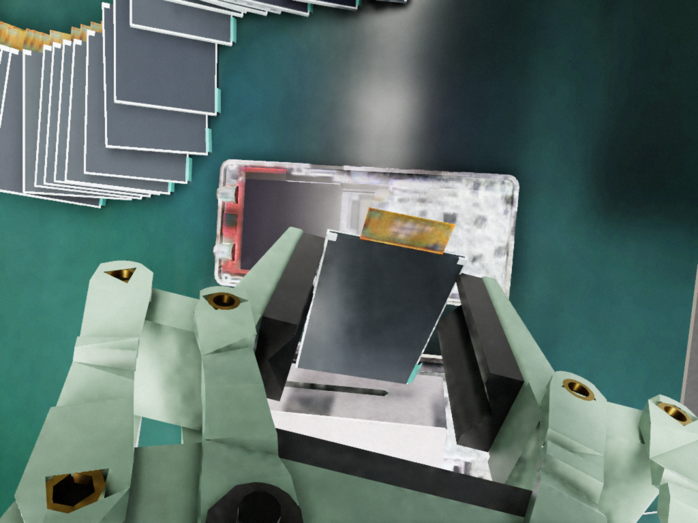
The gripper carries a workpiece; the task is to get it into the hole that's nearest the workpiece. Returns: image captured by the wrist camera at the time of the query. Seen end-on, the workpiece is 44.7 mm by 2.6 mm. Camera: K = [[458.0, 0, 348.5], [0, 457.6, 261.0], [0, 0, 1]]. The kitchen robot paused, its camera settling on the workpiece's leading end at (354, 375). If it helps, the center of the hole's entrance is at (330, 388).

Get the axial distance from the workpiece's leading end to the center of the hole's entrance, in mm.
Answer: 11
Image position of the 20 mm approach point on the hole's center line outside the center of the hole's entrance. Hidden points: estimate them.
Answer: (330, 347)
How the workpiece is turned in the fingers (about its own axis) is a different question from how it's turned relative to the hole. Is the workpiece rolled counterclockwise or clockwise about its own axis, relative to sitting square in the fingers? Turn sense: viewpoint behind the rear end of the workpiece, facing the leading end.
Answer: counterclockwise
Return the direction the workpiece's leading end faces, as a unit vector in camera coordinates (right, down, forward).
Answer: [-0.21, 0.78, 0.60]
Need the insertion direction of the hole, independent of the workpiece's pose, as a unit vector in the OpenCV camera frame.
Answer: [-0.01, 0.88, 0.48]
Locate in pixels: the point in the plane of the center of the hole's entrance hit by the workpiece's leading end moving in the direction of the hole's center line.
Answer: (354, 396)
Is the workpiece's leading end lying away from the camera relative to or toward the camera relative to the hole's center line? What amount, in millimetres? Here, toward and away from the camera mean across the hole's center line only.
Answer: 4 mm toward
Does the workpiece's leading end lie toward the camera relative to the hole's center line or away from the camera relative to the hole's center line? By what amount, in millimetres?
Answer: 4 mm toward
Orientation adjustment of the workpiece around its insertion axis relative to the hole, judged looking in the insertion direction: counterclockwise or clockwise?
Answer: clockwise
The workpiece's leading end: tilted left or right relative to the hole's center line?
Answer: left
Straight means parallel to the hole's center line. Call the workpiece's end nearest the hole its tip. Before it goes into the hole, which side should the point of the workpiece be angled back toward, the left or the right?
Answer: It should be angled back toward the right.
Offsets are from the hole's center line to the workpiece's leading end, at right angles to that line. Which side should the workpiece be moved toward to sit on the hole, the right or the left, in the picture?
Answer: left
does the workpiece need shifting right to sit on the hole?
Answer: no
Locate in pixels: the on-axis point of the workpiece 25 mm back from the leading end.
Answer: (370, 329)
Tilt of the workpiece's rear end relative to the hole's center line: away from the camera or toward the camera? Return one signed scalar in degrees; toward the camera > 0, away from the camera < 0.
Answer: 9.0
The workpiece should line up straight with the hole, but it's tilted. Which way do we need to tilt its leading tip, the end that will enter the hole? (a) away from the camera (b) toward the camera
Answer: b
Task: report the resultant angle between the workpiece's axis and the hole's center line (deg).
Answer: 14.4
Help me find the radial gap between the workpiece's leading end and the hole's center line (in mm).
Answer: 10
